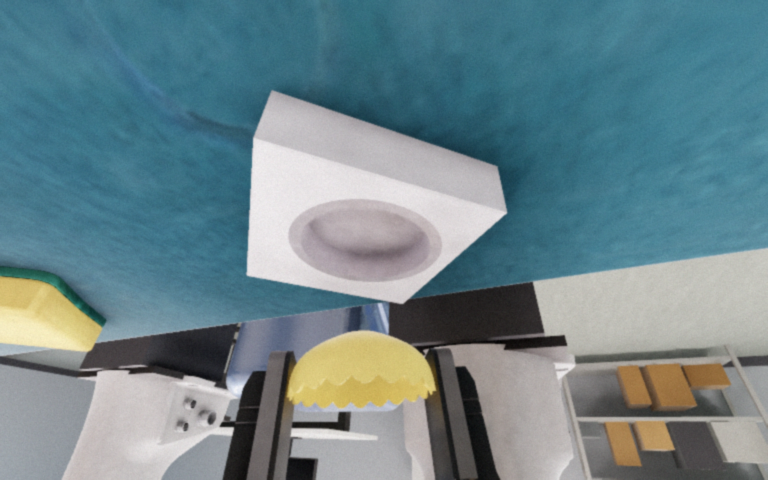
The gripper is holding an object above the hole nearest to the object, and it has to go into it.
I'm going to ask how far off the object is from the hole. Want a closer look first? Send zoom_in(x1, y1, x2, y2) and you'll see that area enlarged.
zoom_in(240, 160, 520, 440)
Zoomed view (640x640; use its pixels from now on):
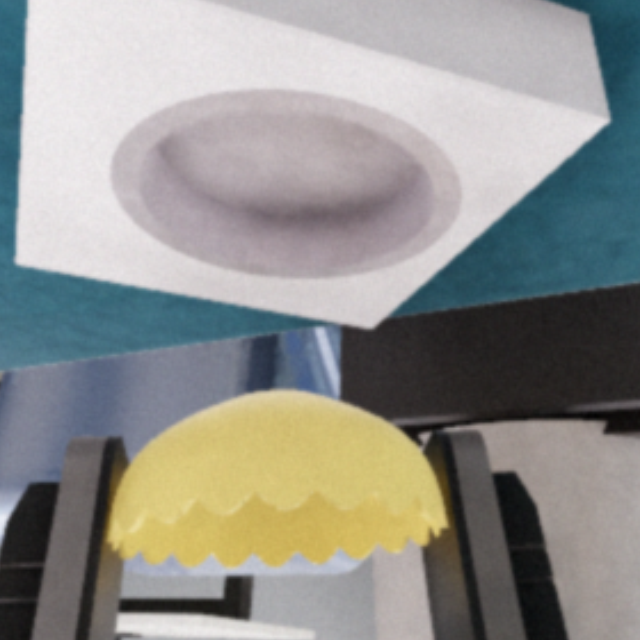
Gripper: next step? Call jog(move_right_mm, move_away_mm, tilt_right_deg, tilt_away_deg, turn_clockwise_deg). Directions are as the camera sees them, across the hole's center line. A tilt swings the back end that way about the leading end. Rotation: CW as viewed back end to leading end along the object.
jog(-0.8, -12.2, -6, 1, 0)
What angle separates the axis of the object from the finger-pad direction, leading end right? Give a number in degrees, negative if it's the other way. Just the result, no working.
-1
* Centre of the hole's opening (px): x=287, y=202
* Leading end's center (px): x=276, y=406
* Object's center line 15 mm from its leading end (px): x=278, y=507
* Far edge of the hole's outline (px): x=282, y=268
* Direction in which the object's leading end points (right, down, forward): [-0.06, -0.83, 0.56]
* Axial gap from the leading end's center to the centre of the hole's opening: 30.5 mm
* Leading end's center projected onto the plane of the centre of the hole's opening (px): x=289, y=237
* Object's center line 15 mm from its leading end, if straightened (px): x=268, y=508
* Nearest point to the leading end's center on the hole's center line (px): x=272, y=381
